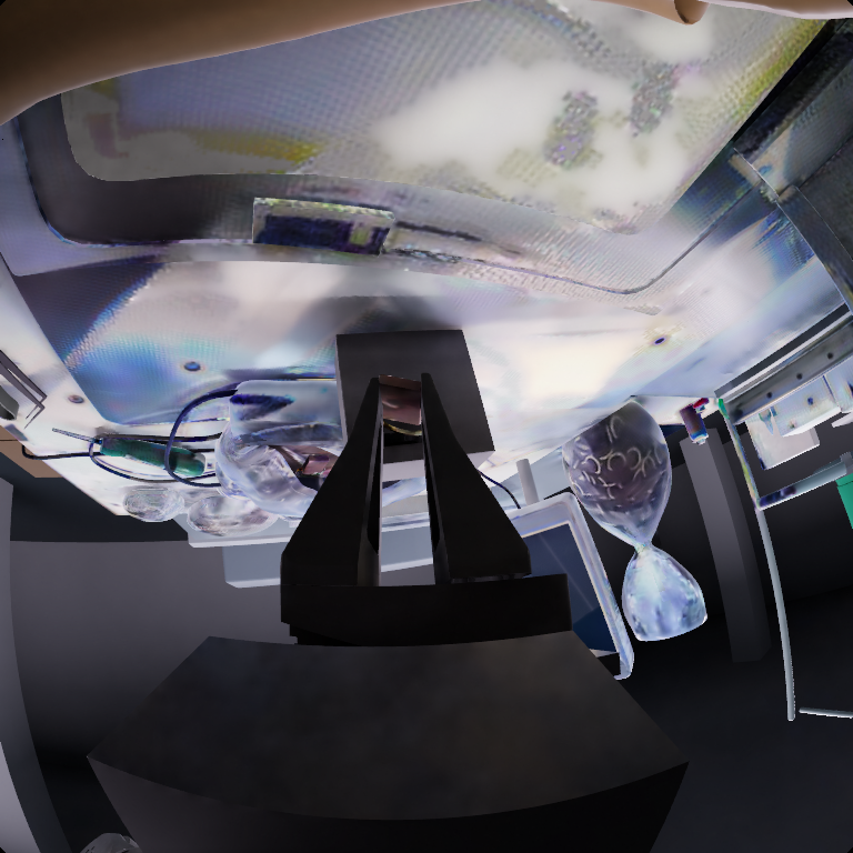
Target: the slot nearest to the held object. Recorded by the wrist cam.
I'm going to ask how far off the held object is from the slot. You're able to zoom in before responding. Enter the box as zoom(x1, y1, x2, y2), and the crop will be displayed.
zoom(310, 360, 440, 490)
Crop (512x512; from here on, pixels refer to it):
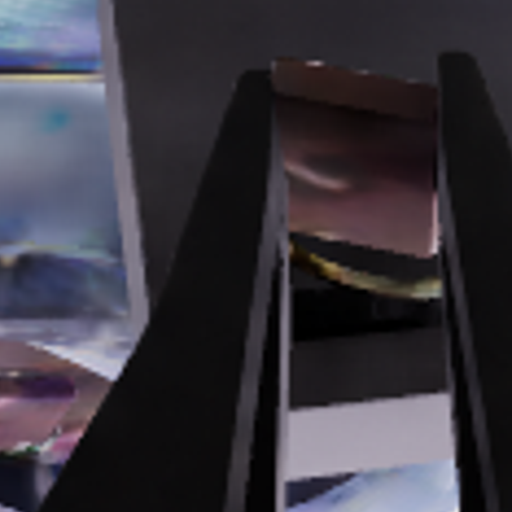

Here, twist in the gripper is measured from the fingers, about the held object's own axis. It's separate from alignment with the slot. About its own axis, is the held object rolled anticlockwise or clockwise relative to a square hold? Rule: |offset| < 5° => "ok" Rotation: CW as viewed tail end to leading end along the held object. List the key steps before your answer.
Across its leading end, its midline runs from (324, 279) to (418, 298)
Square in the fingers, that would run from (322, 290) to (419, 287)
So it's rolled about 14° clockwise
Final answer: Clockwise

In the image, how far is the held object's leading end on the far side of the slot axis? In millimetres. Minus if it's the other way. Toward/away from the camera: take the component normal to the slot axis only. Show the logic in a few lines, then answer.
Leading end at (371, 289), slot at (333, 312)
Gap along the axis ≈ 0.7 mm
Pushed straight in, it lands at (370, 291)
Its miss has a component of 33.0 px further from the camera
Scale that way ≈ 7.99 px/mm
Offset = 33.0 / 7.99 = 4.1 mm
Final answer: 4.1

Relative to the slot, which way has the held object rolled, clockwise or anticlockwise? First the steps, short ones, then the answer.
Across its leading end, its midline runs from (324, 279) to (418, 298)
Matched to the slot, that would run from (323, 297) to (418, 280)
So it's rolled about 23° clockwise
Final answer: Clockwise

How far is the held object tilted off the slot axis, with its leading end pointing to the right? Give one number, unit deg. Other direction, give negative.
10

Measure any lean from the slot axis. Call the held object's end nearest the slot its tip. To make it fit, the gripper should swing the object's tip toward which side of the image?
Left

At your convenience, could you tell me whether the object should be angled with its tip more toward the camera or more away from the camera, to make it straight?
Toward
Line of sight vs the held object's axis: 22°
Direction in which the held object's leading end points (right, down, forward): [-0.02, 0.39, 0.92]
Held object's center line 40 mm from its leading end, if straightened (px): (440, 124)
